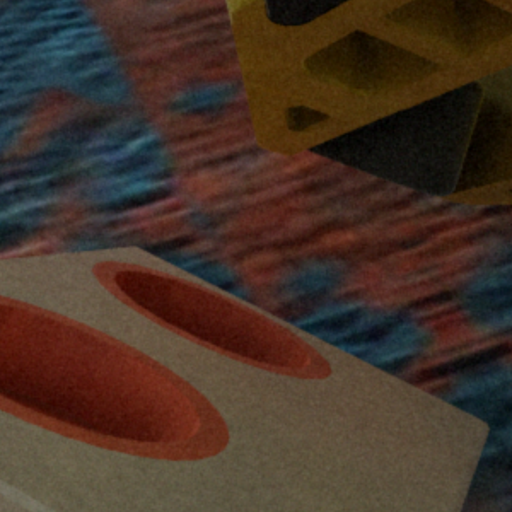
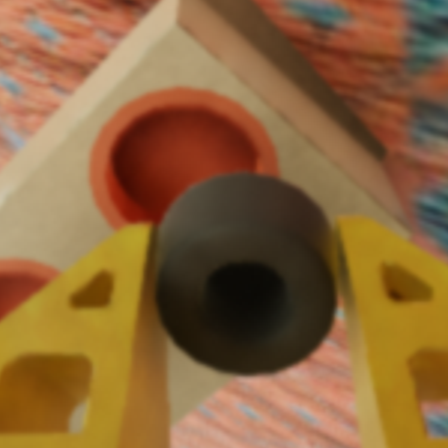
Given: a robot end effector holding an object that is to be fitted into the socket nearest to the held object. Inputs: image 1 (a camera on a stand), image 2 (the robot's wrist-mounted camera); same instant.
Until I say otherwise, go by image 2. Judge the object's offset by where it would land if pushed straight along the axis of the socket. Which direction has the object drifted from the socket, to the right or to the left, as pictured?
It has drifted to the right.
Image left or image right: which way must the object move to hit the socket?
Image left
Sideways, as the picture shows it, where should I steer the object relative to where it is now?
Further left
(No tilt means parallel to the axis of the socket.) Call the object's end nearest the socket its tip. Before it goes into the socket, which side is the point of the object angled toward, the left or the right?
It's angled toward the right.
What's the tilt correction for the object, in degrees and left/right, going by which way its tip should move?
3.1° left
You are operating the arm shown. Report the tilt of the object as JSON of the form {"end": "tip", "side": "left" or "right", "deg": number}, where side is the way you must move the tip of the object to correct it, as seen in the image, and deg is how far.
{"end": "tip", "side": "left", "deg": 3.1}
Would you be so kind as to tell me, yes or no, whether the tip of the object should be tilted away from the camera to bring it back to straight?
No
